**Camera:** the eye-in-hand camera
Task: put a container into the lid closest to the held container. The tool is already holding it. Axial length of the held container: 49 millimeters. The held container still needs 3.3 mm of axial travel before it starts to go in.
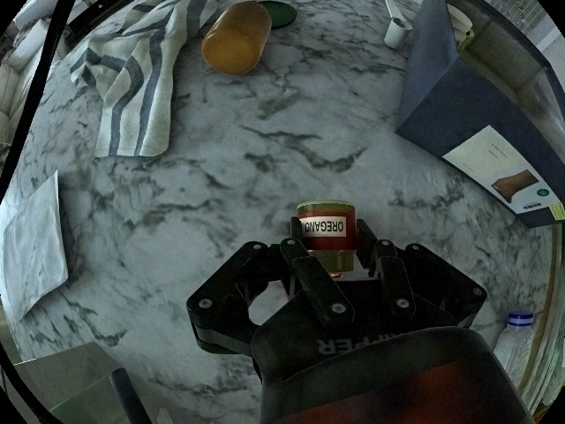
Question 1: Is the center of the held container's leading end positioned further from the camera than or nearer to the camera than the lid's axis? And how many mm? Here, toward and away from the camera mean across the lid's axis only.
Can't tell exactly from this view: probably between 15 mm nearer and 10 mm further. A closer look or another angle would help.
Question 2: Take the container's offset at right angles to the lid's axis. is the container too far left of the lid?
no
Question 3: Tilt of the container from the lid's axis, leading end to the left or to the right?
left
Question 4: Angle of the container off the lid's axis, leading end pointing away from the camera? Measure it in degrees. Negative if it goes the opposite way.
-1
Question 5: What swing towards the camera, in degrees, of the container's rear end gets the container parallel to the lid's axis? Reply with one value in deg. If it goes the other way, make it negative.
+1
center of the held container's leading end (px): (326, 270)
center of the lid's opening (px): (312, 276)
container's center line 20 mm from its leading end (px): (326, 243)
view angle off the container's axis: 86°
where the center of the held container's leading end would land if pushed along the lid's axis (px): (326, 275)
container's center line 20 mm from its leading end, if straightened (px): (323, 243)
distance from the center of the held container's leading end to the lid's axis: 11 mm
